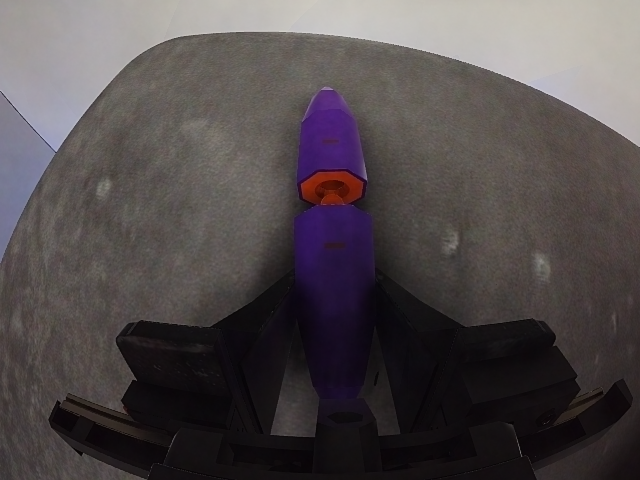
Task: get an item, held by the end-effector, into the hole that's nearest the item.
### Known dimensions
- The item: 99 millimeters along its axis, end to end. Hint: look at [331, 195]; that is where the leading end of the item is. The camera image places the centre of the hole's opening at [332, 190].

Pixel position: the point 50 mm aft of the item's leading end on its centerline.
[335, 298]
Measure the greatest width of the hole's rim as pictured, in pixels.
33 px
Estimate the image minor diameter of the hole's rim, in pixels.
19 px
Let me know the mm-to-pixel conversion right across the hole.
2.0
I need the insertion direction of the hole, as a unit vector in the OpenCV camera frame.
[-0.02, -0.91, 0.41]
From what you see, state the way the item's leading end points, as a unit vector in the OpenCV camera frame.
[-0.02, -0.91, 0.41]
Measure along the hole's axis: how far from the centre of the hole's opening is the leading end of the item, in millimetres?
4.4 mm
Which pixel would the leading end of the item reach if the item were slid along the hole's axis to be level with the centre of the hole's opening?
[331, 188]
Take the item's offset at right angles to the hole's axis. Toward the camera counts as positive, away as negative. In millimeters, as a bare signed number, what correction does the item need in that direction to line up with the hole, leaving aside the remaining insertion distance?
-1.6
